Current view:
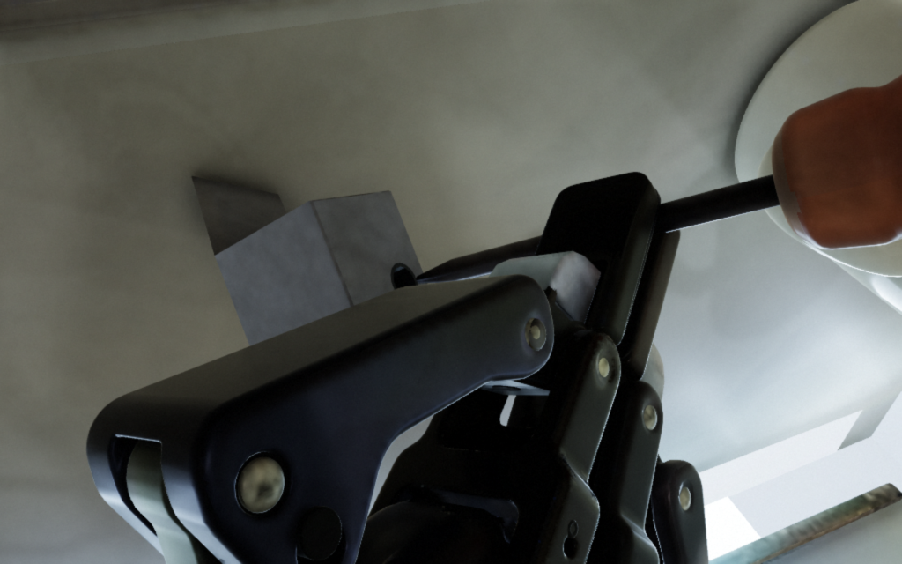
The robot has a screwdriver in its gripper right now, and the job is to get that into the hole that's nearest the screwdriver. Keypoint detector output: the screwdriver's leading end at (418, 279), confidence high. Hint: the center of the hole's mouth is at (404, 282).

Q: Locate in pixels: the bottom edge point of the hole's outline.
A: (411, 297)
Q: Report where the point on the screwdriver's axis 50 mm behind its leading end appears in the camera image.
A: (596, 234)
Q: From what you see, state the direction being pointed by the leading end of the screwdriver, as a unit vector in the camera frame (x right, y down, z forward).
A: [-0.78, 0.19, 0.60]
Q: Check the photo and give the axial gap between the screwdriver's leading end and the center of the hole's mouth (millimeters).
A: 1.5 mm
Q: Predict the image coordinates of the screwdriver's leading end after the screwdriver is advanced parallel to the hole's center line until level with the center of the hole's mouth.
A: (414, 281)
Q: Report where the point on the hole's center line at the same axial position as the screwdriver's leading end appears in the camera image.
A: (409, 280)
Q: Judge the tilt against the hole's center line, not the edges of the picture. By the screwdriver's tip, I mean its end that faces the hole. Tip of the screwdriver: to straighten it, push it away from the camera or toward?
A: Toward
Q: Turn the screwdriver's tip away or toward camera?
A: toward
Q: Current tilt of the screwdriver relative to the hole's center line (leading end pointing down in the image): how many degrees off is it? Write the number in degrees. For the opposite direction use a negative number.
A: -7
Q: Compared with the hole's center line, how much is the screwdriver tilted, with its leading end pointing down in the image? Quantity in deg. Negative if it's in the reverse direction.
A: -7
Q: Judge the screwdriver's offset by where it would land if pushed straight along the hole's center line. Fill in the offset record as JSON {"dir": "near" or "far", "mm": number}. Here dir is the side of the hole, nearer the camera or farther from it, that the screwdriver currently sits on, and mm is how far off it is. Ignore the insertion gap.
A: {"dir": "far", "mm": 3.8}
